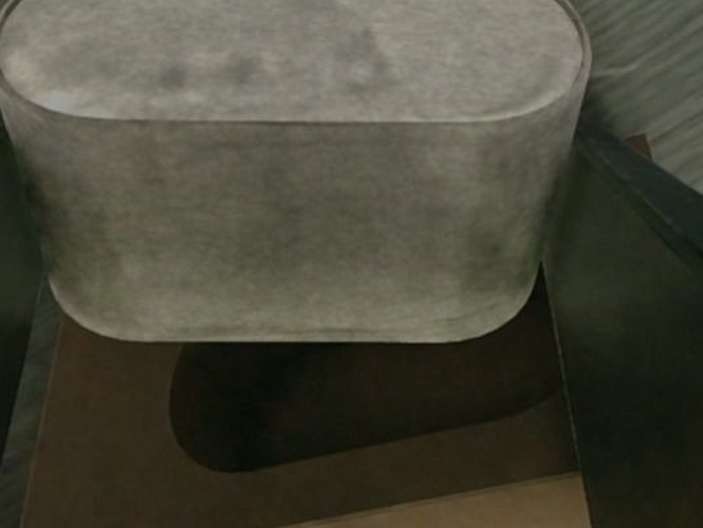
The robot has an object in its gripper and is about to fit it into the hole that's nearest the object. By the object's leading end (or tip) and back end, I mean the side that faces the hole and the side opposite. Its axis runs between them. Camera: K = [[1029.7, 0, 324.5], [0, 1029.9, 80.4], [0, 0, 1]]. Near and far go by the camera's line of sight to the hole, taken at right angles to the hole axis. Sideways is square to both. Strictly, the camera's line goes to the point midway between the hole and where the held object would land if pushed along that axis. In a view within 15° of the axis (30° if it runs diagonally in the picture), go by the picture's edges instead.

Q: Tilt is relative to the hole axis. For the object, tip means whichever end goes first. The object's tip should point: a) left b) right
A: b

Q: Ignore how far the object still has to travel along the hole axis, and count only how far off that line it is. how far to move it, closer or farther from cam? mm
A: closer, 1.2 mm
